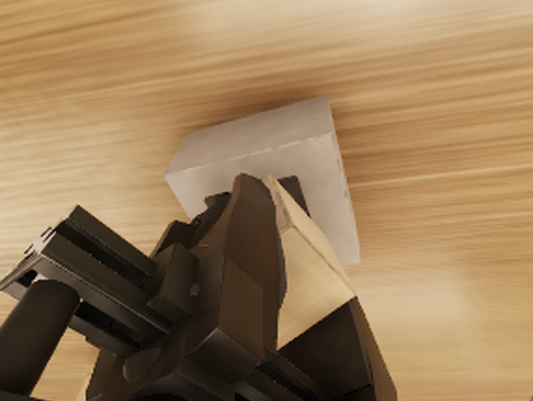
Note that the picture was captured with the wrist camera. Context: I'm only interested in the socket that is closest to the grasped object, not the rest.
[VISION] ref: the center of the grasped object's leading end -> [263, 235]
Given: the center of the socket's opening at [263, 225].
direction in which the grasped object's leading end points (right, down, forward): [-0.19, -0.48, 0.86]
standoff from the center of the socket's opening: 5 mm
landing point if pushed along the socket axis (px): [264, 226]
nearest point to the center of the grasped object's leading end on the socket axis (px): [262, 234]
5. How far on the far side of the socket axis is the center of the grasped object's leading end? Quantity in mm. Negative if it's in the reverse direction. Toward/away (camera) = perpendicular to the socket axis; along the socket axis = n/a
0
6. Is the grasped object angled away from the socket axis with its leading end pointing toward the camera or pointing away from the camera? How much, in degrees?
away, 11.5°
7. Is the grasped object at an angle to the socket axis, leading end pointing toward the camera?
no
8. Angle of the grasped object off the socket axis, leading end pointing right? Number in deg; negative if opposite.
-12.3
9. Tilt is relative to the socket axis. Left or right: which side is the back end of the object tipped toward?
Right
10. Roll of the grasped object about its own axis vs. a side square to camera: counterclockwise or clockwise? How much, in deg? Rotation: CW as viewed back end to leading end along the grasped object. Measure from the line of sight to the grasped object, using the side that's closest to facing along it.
counterclockwise, 25.6°
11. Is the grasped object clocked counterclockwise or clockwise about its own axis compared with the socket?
counterclockwise
